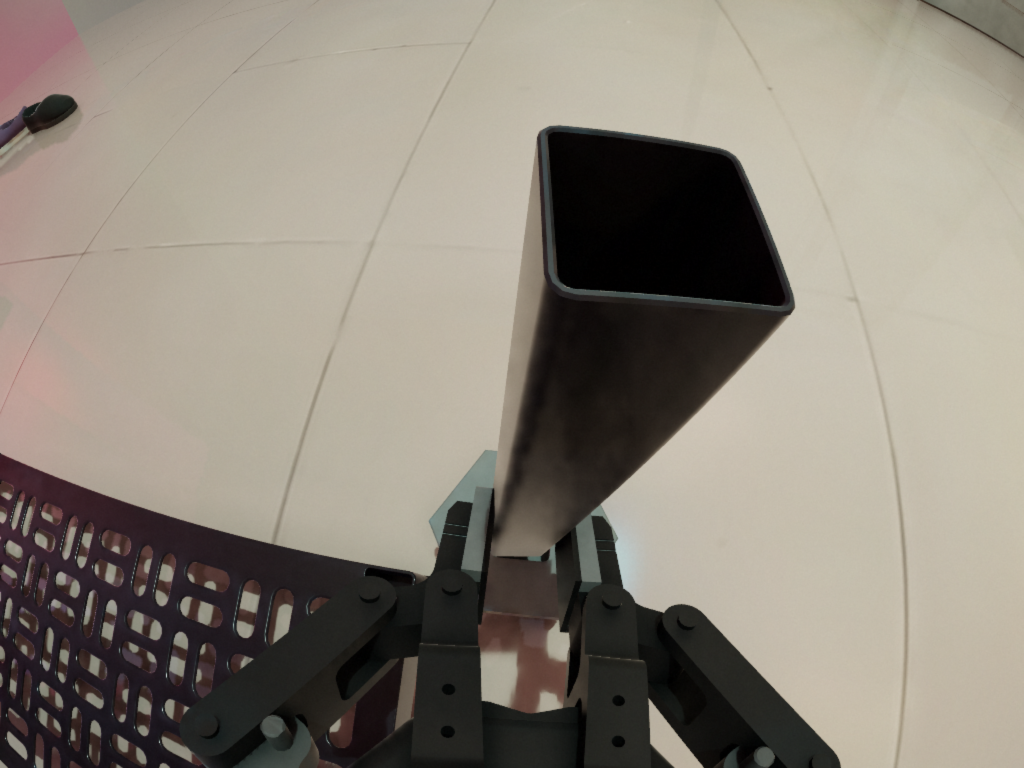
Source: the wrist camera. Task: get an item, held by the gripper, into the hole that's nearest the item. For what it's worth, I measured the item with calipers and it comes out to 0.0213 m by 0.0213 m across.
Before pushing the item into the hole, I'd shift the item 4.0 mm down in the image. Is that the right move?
Not yet. That move goes the wrong way. Tilt the item's top 6° left and 2° up in the image, pivoting on its bottom. Twist it 6° clockwise, as seen from its top. Move the item 4.0 mm up in the image. Then guide it straight in.
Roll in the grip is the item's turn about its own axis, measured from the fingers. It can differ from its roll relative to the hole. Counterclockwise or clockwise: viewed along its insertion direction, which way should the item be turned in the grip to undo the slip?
It should be turned clockwise in the grip.
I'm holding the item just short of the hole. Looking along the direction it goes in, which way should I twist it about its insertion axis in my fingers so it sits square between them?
Clockwise
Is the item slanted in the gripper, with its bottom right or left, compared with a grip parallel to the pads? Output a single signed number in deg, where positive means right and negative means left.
0
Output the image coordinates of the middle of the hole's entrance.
[522, 530]
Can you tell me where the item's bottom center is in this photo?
[516, 530]
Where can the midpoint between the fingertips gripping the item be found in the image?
[527, 529]
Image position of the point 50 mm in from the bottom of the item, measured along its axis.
[529, 504]
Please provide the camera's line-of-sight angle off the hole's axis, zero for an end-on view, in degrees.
11°
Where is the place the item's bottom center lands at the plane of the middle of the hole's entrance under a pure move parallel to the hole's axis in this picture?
[518, 539]
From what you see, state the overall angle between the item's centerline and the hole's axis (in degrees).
7°
